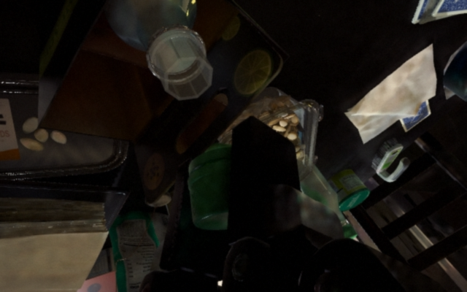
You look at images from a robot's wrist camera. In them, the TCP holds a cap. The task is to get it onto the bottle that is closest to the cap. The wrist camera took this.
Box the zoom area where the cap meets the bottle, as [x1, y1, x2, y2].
[150, 20, 350, 220]
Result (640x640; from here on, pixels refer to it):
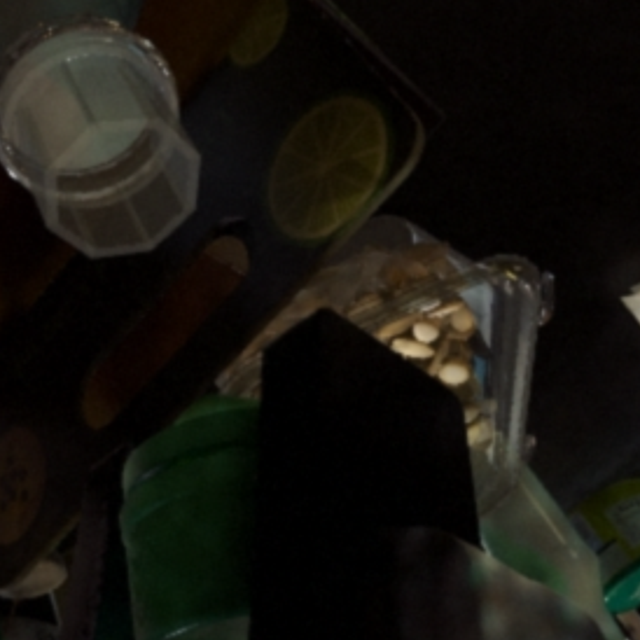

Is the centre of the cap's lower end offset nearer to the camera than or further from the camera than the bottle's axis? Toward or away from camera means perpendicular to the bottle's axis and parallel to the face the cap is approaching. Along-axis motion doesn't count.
further

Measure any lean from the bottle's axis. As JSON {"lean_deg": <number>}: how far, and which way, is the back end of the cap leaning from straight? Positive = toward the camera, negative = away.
{"lean_deg": -8}

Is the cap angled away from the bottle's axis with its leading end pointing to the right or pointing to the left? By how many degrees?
right, 16 degrees
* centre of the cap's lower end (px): (241, 462)
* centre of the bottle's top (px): (124, 191)
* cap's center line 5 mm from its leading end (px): (248, 506)
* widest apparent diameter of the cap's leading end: 237 px
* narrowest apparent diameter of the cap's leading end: 99 px
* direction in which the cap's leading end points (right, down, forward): [-0.15, -0.87, 0.47]
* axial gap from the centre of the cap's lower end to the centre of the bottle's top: 38.7 mm
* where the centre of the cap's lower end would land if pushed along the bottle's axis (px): (132, 241)
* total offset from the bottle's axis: 8.0 mm
